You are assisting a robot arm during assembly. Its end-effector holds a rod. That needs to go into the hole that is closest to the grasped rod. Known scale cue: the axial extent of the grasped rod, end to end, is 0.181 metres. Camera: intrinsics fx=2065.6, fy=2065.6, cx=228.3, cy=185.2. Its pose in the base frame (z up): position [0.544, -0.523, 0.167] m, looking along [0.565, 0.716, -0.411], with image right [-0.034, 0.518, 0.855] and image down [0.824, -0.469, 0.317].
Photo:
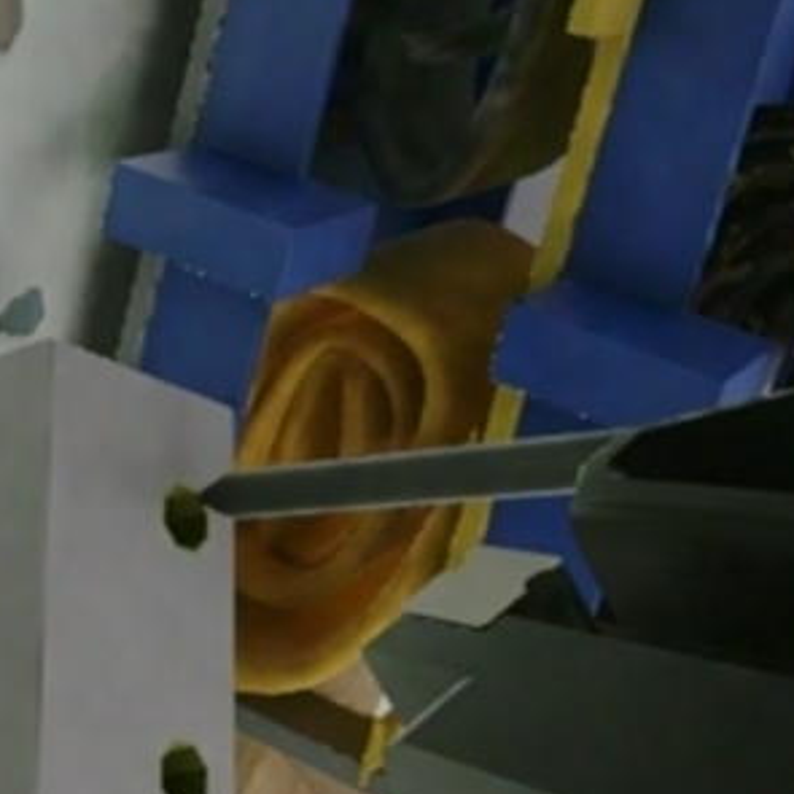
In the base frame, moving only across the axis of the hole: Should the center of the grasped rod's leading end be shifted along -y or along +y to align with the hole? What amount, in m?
-y, 0.0011 m
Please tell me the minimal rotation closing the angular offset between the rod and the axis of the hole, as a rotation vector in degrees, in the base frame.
[-13, 1, -10]
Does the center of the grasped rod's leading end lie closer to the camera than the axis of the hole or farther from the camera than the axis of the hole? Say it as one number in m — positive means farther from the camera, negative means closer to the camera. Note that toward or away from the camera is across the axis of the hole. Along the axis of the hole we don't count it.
0.0003
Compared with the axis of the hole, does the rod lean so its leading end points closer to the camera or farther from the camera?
farther
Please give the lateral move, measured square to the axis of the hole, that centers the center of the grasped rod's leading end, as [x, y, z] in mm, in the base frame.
[1.3, -1.1, 1.2]
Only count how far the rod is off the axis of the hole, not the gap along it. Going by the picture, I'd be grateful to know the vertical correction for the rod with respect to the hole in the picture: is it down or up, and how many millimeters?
Down, 2.1 mm
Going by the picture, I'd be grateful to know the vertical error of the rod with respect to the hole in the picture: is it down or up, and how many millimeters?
Up, 2.1 mm
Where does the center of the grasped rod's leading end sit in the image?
(203, 497)
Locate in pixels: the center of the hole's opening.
(186, 518)
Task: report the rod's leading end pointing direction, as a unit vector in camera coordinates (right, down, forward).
[-0.58, 0.17, 0.79]
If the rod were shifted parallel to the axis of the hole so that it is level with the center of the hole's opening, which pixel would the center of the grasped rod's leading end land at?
(183, 503)
